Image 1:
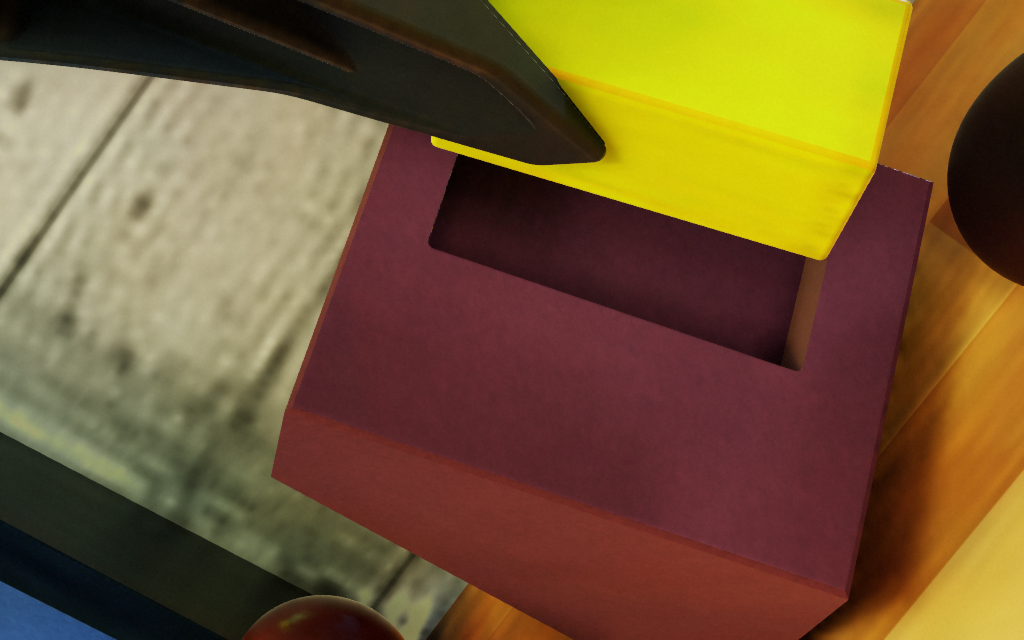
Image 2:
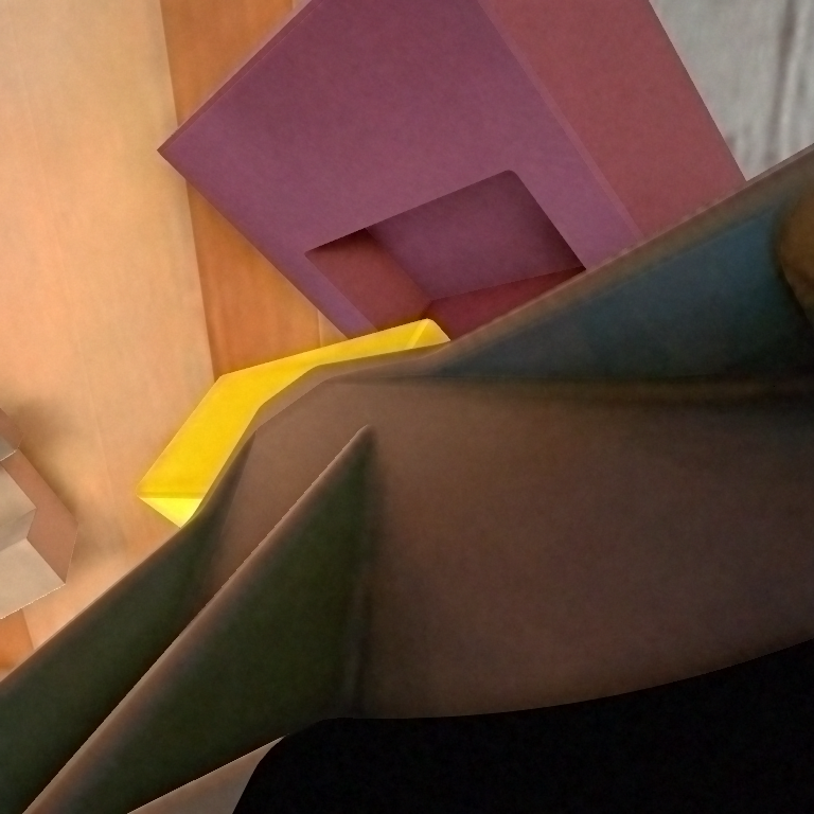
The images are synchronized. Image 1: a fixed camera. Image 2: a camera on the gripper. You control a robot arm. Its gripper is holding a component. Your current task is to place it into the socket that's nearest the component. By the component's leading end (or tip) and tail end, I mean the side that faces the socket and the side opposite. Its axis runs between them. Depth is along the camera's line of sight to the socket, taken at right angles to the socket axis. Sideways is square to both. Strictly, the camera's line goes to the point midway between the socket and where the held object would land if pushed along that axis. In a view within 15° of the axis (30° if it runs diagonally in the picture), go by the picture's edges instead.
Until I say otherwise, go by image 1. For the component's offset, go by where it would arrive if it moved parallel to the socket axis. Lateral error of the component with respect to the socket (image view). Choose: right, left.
Left
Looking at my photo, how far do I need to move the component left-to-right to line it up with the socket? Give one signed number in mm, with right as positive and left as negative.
+5.7 mm
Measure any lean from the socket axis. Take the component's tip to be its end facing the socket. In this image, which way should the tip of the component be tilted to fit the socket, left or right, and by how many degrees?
Left, 4 degrees
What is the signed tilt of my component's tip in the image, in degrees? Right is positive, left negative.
4°
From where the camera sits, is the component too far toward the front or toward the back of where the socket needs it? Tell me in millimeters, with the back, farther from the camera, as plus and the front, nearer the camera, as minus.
-3.7 mm
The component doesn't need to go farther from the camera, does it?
Yes, it does.
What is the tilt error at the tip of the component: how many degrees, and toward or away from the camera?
2° away from the camera
